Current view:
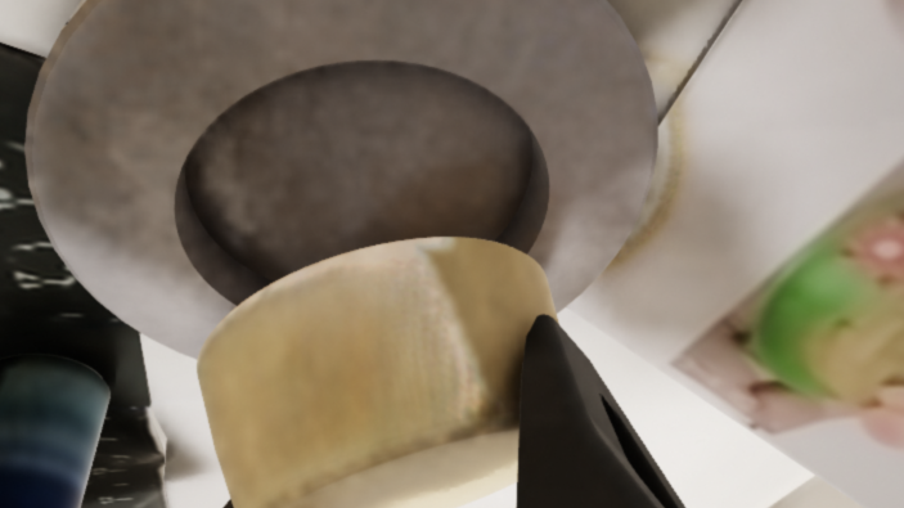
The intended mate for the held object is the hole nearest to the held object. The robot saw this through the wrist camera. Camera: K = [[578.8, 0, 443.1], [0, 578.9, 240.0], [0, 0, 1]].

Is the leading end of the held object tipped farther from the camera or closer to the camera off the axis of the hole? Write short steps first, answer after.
If it were straight, the held object would be seen about 55° from end-on
It's seen about 65° from end-on
Its tail end leans 65 - 55 = 10° farther from the camera, so its leading end points closer to the camera
=> closer
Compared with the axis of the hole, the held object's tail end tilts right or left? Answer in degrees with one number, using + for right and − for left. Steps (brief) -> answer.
Leading end at (383, 339)
20 mm back along its center line: (409, 443)
If it were straight, that would be at (394, 438)
The difference has a component of 15.3 px right
At about 5.98 px/mm, that's 15.3 / 5.98 = 2.6 mm
Its tail end leans asin(2.6 / 20) = 7° that way, so its leading end points left
=> 7
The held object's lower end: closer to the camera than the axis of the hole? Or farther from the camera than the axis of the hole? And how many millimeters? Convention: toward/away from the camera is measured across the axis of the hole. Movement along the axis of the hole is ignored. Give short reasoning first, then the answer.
Leading end at (383, 339), hole at (372, 226)
Gap along the axis ≈ 14.0 mm
Pushed straight in, it lands at (377, 284)
Its miss has a component of 57.5 px farther from the camera
Scale that way ≈ 3.51 px/mm
Offset = 57.5 / 3.51 = 16.4 mm
=> farther, 16.4 mm
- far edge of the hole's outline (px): (383, 334)
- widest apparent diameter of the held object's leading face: 360 px
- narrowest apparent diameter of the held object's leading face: 154 px
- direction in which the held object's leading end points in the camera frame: [-0.28, -0.79, 0.54]
